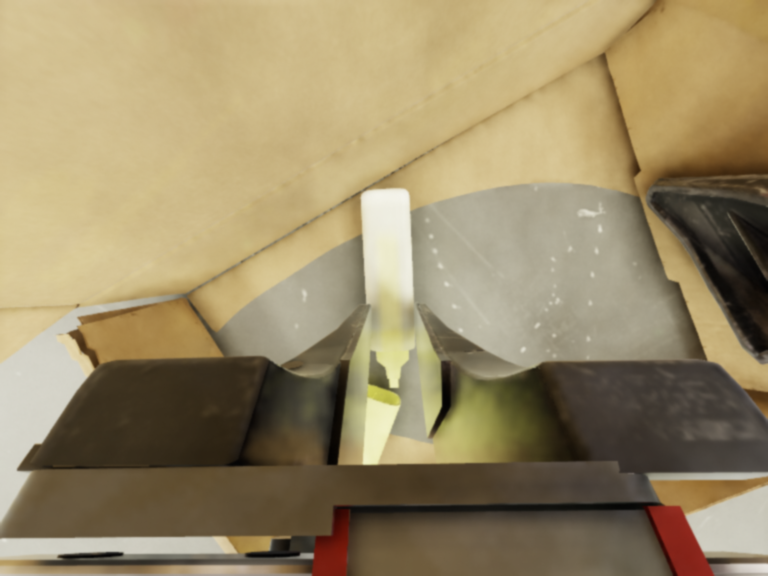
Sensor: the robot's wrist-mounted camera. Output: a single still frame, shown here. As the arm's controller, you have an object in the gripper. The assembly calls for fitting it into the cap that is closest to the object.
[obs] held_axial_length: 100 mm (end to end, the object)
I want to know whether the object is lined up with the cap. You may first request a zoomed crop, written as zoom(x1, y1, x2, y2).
zoom(300, 330, 450, 480)
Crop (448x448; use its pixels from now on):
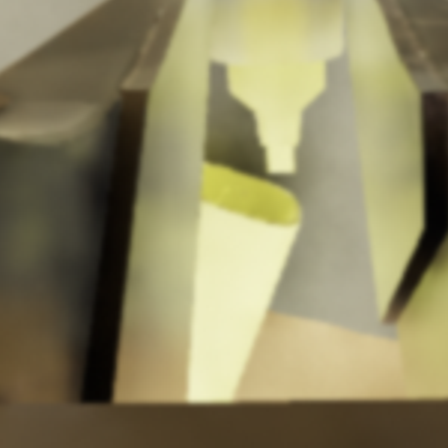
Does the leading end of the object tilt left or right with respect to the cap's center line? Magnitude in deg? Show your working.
Leading end at (281, 171)
20 mm back along its center line: (276, 63)
If it were straight, that would be at (318, 69)
The difference has a component of 41.8 px left
At about 5.83 px/mm, that's 41.8 / 5.83 = 7.2 mm
Its rear end leans asin(7.2 / 20) = 21° that way, so its leading end points right
Final answer: 21 degrees right
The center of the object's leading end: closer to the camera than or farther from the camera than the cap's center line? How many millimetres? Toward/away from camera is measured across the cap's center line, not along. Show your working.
Leading end at (281, 171), cap at (241, 193)
Gap along the axis ≈ 11.7 mm
Pushed straight in, it lands at (259, 228)
Its miss has a component of 26.2 px closer to the camera
Scale that way ≈ 2.74 px/mm
Offset = 26.2 / 2.74 = 9.6 mm
Final answer: 9.6 mm closer
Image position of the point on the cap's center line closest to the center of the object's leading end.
(261, 138)
